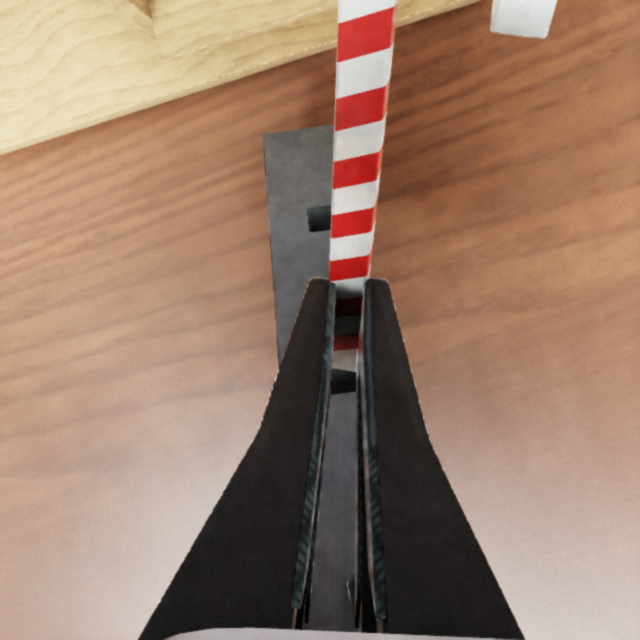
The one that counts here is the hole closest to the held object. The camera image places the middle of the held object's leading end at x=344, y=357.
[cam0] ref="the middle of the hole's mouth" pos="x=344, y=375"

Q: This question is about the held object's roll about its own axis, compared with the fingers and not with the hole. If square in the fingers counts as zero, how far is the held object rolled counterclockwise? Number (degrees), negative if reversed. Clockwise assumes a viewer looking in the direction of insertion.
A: -8
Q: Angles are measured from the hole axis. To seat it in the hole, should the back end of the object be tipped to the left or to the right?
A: left
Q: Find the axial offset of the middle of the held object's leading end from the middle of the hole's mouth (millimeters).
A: 23.9 mm
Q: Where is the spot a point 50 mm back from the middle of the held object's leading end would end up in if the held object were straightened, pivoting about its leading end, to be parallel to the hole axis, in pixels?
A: x=324, y=184
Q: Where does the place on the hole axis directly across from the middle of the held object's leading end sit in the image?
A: x=337, y=319
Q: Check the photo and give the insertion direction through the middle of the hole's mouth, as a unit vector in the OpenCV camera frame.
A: [0.09, 0.57, 0.82]
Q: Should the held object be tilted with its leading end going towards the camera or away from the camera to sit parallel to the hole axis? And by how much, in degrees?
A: away, 1 degree
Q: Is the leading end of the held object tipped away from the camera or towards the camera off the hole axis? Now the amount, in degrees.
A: towards, 1 degree
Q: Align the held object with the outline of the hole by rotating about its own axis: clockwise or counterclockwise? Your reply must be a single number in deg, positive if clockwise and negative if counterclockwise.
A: -16
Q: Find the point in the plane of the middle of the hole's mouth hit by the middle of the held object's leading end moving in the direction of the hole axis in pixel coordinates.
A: x=350, y=411
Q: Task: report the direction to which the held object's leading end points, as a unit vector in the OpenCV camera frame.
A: [-0.01, 0.59, 0.81]
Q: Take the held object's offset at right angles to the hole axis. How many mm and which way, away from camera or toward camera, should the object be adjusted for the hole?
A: 9.7 mm away from the camera.
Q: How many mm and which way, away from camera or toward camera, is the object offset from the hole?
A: 9.7 mm toward the camera.
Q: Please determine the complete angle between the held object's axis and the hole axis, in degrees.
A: 6 degrees
